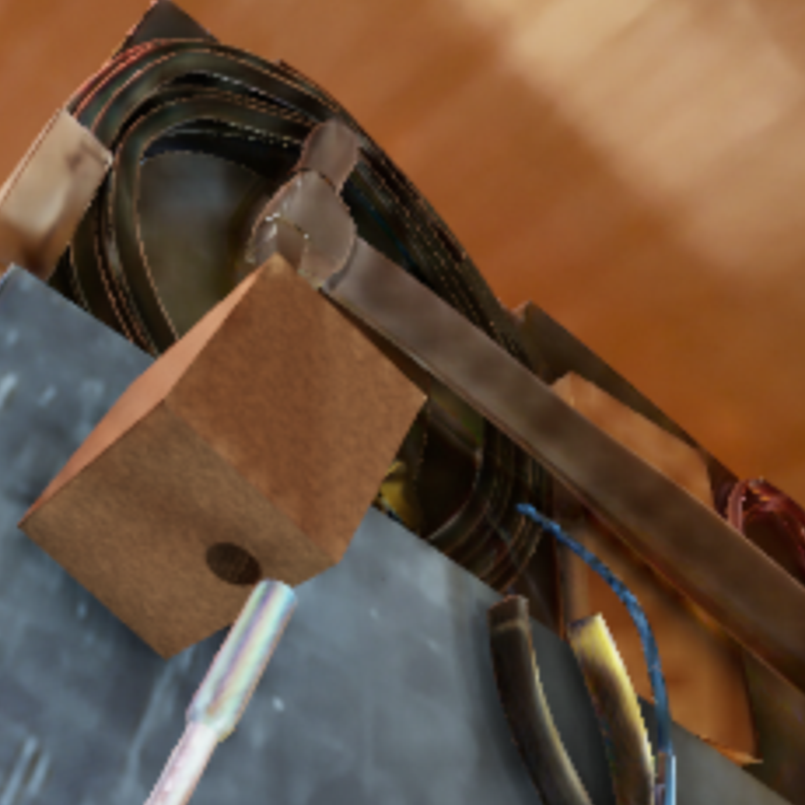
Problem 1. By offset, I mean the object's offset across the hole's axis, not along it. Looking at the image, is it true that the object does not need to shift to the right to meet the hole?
Yes

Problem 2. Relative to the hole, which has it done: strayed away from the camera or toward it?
toward
